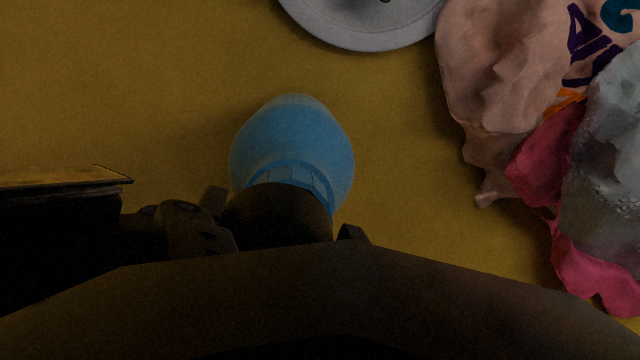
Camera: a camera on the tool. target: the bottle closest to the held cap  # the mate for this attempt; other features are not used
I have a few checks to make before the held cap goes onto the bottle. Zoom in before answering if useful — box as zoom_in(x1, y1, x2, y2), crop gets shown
zoom_in(230, 160, 430, 360)
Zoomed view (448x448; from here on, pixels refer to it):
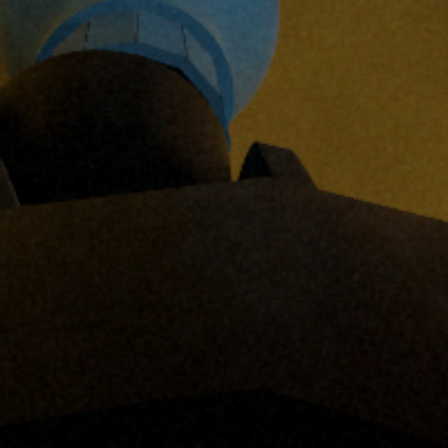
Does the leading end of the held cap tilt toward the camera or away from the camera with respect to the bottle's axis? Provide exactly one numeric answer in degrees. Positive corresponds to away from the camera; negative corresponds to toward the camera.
-8
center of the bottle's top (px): (129, 141)
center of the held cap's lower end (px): (99, 169)
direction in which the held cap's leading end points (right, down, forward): [-0.03, -0.36, 0.93]
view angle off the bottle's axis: 18 deg
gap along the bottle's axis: 15.4 mm
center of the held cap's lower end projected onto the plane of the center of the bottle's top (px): (103, 137)
